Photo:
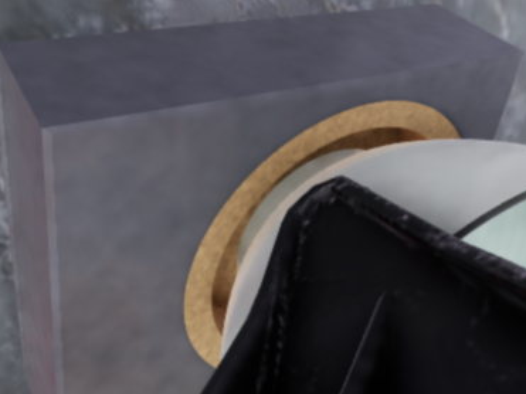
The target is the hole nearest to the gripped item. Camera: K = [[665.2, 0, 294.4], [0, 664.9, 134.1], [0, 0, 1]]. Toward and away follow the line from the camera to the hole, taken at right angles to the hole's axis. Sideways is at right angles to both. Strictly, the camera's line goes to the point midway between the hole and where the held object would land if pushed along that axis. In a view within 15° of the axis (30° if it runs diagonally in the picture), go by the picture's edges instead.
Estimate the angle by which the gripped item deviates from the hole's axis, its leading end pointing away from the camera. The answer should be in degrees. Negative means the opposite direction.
0

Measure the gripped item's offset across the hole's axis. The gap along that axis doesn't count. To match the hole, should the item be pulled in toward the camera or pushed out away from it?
Pushed out

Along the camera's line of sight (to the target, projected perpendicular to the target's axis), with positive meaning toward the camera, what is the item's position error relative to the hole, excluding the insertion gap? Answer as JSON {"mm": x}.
{"mm": 17}

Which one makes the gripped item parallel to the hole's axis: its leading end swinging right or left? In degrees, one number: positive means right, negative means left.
0

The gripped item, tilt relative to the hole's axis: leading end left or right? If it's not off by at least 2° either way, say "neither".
neither

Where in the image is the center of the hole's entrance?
[339, 249]

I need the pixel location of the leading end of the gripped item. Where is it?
[320, 230]

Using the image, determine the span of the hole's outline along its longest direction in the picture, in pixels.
286 px

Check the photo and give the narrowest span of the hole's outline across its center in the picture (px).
162 px

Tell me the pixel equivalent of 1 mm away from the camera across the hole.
1.8

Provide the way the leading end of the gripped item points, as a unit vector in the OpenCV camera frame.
[-0.53, -0.50, 0.69]

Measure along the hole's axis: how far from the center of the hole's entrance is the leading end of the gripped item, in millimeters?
2 mm

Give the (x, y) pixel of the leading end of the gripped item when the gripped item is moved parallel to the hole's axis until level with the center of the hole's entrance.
[316, 226]
